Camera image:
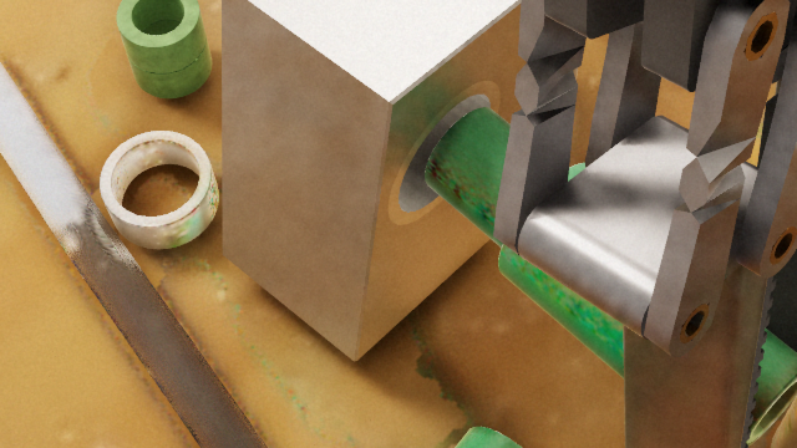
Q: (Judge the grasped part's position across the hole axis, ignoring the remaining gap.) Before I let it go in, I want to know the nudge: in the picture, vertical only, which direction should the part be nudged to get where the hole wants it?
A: Down
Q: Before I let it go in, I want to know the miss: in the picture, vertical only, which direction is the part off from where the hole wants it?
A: Up
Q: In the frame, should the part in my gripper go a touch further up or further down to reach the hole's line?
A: down
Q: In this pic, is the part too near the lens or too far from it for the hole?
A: Too near
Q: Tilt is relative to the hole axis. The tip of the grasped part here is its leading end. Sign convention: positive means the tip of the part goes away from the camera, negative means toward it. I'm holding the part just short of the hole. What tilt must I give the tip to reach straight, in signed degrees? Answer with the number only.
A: -4
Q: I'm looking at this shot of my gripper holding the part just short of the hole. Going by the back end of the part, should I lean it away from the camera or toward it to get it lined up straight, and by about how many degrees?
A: Away from the camera, 4°
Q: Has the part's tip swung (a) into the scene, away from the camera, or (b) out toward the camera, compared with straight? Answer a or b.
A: a
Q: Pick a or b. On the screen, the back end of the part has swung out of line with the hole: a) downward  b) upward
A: a
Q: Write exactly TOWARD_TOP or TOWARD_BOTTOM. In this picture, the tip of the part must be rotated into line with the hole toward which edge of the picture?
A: TOWARD_BOTTOM
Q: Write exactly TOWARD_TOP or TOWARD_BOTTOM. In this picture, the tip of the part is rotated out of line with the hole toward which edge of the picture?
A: TOWARD_TOP
